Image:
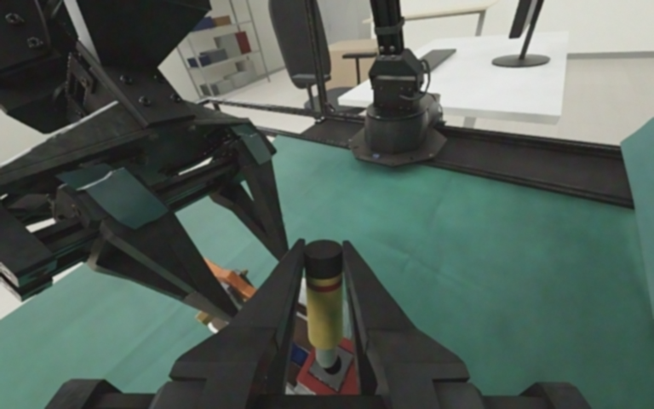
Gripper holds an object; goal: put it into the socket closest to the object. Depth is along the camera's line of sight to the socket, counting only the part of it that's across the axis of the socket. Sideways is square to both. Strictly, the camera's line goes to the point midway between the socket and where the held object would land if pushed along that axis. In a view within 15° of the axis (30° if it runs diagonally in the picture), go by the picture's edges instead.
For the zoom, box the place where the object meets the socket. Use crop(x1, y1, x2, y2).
crop(240, 269, 380, 409)
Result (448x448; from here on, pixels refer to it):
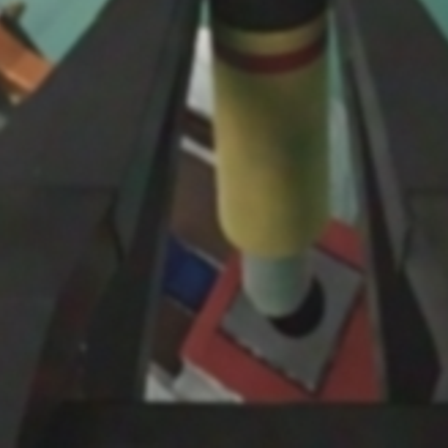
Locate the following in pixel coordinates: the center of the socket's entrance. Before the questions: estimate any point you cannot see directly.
(295, 302)
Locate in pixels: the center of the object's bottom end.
(277, 289)
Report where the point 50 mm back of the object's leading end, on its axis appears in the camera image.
(271, 89)
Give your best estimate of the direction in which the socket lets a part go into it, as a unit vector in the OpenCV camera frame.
[0.14, 0.75, 0.64]
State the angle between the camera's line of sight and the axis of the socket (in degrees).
17.4°
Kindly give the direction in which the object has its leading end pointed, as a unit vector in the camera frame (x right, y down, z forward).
[0.02, 0.95, 0.31]
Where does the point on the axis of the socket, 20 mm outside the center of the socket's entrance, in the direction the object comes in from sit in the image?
(284, 273)
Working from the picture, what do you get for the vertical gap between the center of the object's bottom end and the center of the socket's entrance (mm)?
32.8 mm
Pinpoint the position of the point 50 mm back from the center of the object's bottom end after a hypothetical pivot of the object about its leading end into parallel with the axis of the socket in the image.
(234, 187)
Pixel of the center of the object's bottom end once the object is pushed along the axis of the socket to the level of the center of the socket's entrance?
(297, 336)
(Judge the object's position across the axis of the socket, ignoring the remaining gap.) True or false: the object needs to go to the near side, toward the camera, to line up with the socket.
False
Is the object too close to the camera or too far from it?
Too close
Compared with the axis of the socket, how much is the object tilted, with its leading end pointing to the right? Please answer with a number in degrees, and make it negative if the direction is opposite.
-14.7
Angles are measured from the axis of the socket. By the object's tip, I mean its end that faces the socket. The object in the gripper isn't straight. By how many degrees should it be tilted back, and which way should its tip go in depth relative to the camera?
18.3°, tip away from the camera
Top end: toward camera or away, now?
away
